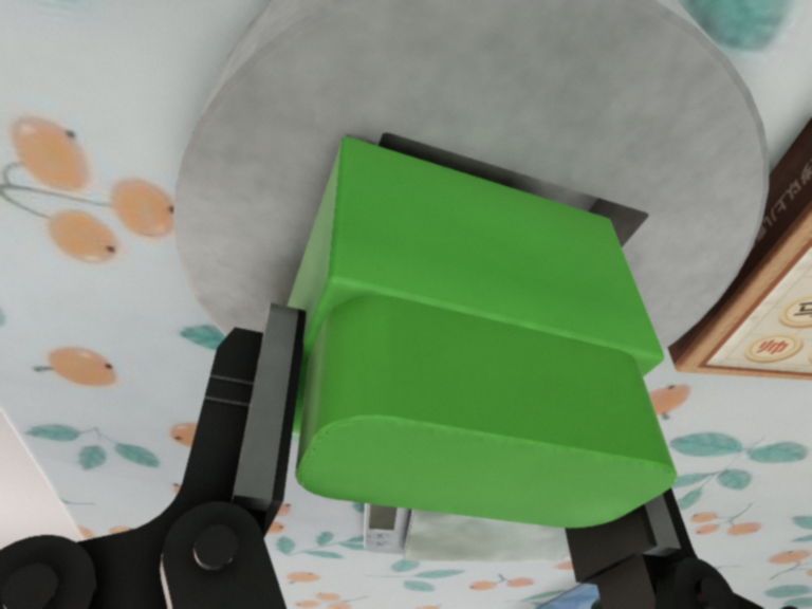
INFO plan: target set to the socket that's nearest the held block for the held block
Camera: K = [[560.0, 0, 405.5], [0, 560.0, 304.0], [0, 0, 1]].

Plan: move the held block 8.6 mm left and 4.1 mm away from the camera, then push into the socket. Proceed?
Not yet. That move goes the wrong way. Shift the held block 8.6 mm right and 4.1 mm away from the camera. Then slide it straight in.
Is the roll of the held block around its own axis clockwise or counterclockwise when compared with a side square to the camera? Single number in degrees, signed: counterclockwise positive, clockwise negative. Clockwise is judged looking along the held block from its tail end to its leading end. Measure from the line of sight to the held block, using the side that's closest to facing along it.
-25
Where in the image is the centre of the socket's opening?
(464, 276)
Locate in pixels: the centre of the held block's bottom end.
(429, 278)
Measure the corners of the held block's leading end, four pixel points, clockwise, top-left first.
(343, 134), (612, 218), (485, 369), (279, 327)
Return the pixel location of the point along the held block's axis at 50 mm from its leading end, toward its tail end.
(442, 469)
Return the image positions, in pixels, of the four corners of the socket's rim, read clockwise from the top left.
(383, 131), (650, 213), (516, 370), (311, 328)
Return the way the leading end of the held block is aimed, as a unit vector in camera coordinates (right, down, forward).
[-0.02, -0.75, 0.66]
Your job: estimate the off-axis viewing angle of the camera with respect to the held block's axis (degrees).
46°
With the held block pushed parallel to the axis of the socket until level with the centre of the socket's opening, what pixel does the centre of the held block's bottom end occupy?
(429, 268)
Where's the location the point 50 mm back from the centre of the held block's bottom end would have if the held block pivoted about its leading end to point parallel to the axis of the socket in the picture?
(441, 468)
